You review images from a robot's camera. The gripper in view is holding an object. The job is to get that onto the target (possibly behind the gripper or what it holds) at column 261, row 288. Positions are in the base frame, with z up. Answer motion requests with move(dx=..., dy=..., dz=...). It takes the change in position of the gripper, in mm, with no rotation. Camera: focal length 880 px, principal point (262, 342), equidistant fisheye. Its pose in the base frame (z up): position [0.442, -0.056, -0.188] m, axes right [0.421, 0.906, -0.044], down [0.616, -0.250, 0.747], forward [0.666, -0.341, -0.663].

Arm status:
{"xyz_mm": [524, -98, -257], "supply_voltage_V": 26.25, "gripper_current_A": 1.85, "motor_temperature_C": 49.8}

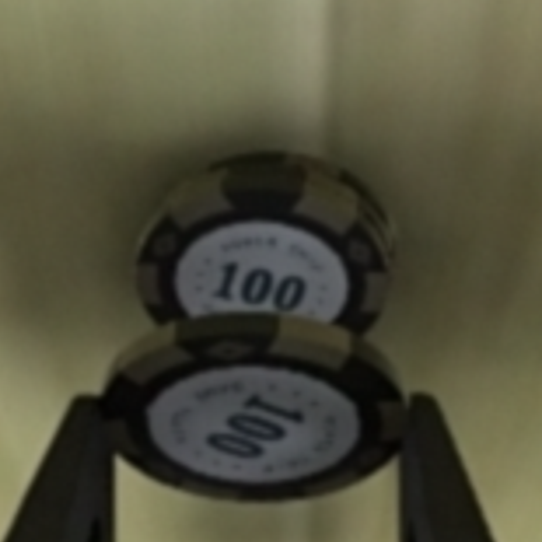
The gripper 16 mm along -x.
move(dx=-16, dy=0, dz=0)
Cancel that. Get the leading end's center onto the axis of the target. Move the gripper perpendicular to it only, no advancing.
move(dx=5, dy=-3, dz=0)
